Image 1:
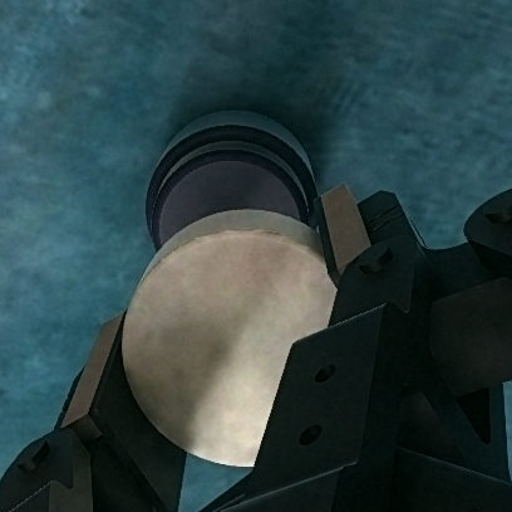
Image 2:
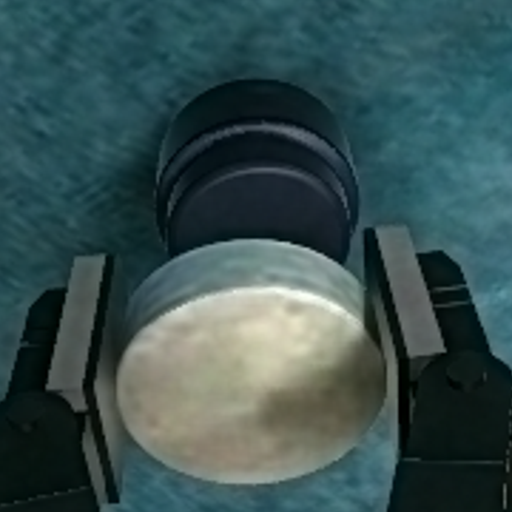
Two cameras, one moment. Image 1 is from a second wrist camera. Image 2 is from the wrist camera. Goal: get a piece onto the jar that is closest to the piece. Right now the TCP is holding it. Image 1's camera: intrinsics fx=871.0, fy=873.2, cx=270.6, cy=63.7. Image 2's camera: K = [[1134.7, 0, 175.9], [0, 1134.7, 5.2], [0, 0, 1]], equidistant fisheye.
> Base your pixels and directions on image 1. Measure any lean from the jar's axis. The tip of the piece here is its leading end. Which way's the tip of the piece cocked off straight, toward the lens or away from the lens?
Away
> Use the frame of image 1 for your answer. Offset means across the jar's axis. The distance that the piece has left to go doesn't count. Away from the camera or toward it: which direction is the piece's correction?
Toward the camera.
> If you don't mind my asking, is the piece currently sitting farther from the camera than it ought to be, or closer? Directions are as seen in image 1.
farther
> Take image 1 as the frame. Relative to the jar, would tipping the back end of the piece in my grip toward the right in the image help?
Yes
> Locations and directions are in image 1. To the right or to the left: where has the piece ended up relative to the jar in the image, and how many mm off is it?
To the right, 5 mm
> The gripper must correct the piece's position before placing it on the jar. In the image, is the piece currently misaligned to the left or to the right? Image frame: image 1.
To the right
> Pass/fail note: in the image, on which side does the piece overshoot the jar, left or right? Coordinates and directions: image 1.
Right
